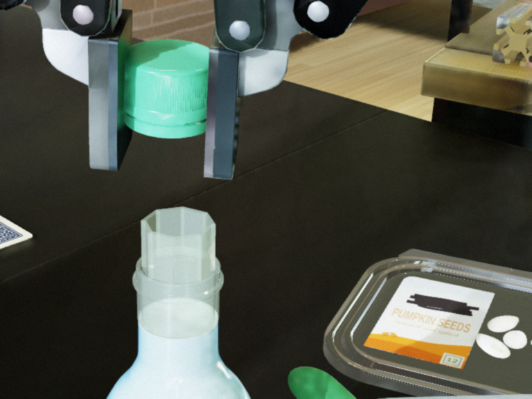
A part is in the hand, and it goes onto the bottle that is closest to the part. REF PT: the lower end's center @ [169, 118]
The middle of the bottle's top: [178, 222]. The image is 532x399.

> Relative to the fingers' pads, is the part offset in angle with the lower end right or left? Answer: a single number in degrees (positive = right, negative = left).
0
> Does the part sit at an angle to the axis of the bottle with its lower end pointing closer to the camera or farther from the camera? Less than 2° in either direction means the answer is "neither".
farther
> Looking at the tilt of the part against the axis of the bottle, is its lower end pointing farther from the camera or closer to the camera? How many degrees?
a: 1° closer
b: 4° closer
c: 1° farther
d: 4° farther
d
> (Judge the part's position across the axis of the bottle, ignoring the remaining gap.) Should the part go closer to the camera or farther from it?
Closer
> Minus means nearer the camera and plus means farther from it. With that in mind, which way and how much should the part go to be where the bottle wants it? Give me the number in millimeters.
-4 mm
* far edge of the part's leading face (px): [169, 100]
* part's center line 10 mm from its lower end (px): [170, 84]
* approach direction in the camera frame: [-0.03, 0.91, 0.42]
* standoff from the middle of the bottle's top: 29 mm
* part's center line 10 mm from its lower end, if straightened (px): [169, 83]
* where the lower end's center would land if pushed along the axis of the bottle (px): [170, 216]
